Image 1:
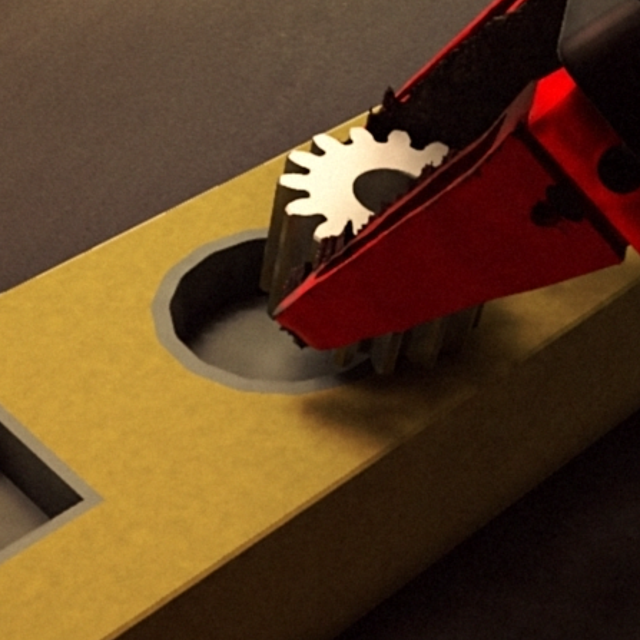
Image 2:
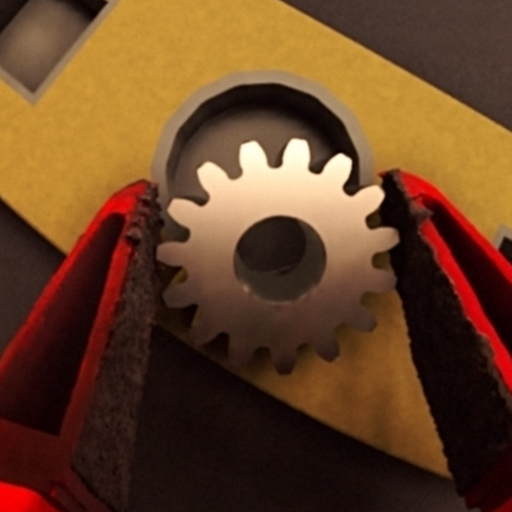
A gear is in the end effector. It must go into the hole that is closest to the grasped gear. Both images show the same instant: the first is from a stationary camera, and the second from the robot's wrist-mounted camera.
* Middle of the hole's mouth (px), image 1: (285, 304)
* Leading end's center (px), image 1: (369, 298)
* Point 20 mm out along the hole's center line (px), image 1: (283, 220)
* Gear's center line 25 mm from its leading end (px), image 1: (394, 194)
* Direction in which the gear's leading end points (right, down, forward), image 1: [-0.15, 0.76, 0.63]
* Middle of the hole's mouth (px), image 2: (263, 174)
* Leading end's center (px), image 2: (271, 243)
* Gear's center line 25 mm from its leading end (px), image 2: (280, 260)
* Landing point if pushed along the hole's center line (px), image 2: (270, 244)
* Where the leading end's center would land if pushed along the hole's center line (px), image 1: (368, 312)
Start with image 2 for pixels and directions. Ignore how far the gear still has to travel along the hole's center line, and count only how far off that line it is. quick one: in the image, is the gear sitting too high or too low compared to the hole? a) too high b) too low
b
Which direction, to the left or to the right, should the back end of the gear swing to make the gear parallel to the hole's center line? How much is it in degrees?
0°
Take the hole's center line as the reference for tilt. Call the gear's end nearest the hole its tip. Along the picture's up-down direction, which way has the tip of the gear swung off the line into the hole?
Upward
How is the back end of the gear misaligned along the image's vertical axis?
Tilted down
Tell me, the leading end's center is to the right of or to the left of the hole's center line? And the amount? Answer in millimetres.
Right, 1.3 mm
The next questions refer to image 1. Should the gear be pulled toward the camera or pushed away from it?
pushed
